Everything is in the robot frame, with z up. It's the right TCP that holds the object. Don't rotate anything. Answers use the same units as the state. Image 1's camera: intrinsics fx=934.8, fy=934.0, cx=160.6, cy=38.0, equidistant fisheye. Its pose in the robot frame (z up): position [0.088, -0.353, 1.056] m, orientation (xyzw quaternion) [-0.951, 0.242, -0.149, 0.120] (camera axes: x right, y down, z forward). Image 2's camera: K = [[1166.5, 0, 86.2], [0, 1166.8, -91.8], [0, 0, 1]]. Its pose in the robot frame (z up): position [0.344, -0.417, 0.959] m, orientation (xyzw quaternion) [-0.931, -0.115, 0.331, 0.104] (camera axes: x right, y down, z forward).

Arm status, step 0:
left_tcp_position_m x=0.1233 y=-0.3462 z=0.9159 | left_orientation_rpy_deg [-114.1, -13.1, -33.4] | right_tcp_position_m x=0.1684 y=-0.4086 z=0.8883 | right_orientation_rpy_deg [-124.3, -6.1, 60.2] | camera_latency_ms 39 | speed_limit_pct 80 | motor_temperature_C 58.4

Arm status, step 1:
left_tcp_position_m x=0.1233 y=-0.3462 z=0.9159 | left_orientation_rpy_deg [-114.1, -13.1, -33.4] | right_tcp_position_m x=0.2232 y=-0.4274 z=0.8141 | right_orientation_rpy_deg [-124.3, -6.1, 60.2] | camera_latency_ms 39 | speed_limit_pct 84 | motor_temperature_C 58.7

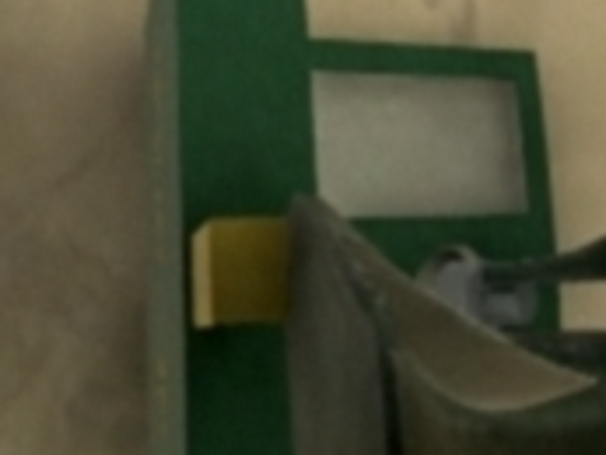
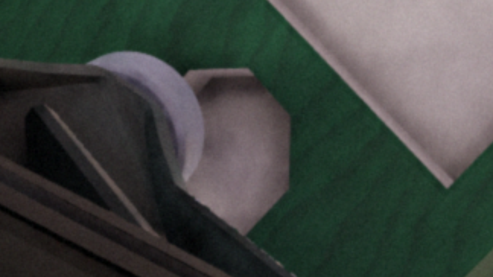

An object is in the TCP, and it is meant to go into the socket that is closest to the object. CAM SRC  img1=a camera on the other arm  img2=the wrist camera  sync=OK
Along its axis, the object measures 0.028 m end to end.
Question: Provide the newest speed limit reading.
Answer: 84%
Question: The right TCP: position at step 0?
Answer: x=0.1684 y=-0.4086 z=0.8883
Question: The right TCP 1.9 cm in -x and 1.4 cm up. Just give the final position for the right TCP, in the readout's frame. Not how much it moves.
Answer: x=0.2042 y=-0.4274 z=0.8281
